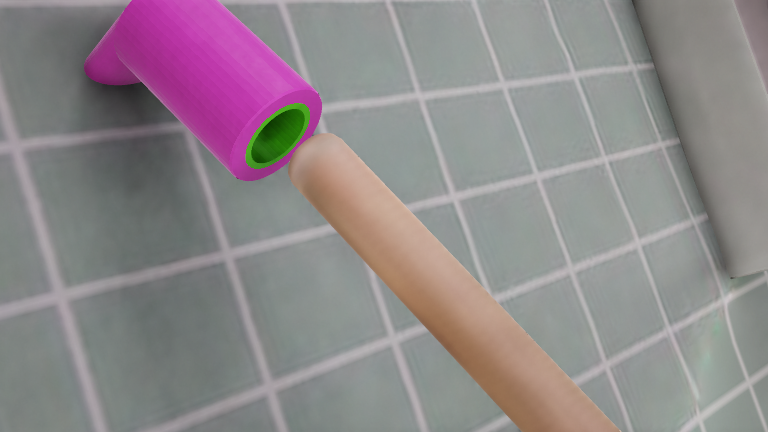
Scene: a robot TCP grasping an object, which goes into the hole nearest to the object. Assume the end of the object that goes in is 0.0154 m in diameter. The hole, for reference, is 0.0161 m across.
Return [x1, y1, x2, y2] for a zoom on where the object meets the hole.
[210, 60, 510, 360]
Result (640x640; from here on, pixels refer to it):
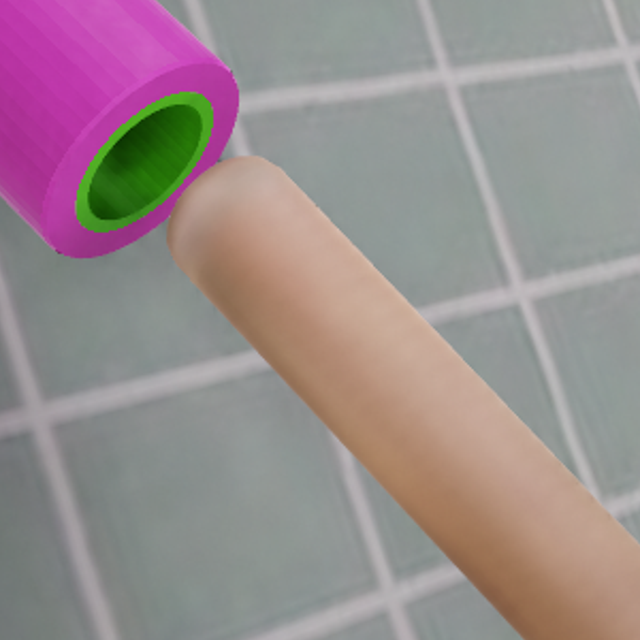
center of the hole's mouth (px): (145, 163)
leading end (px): (205, 191)
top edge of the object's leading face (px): (249, 149)
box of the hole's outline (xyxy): [87, 104, 201, 220]
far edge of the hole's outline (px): (170, 186)
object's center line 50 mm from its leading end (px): (521, 527)
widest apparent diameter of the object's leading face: 122 px
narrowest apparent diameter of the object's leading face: 42 px
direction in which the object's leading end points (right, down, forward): [-0.67, -0.71, 0.23]
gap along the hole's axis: 7 mm
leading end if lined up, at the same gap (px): (188, 204)
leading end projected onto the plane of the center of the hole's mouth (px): (162, 151)
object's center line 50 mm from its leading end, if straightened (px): (533, 506)
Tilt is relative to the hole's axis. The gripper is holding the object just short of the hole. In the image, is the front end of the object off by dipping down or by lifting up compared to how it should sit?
up
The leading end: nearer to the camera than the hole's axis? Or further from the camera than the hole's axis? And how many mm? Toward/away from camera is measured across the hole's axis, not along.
further, 1 mm
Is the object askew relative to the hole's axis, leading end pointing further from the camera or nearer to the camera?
nearer
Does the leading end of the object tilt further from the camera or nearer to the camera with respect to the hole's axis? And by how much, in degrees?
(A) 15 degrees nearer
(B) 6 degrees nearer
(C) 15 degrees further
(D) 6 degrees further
B
